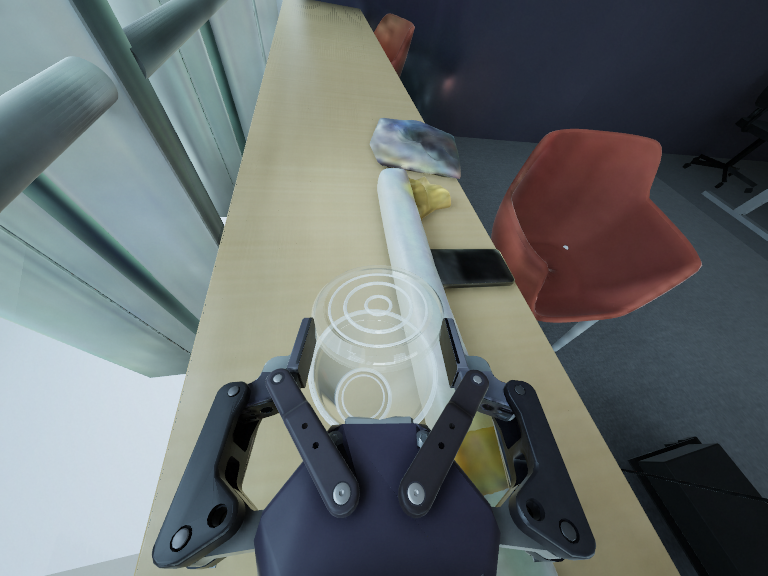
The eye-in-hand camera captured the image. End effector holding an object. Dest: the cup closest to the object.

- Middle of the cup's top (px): (375, 365)
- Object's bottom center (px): (378, 312)
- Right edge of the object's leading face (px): (443, 325)
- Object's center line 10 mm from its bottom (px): (378, 303)
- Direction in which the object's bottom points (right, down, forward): [-0.02, 0.73, 0.68]
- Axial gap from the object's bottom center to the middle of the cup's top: 14.8 mm
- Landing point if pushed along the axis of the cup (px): (376, 321)
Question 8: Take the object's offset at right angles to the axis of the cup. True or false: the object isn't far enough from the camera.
False
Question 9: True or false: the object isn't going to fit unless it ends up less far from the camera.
True
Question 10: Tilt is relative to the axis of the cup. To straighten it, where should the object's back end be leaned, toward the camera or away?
It should be leaned toward the camera.
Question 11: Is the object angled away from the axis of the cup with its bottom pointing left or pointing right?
Right
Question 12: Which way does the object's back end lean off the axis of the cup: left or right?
Left
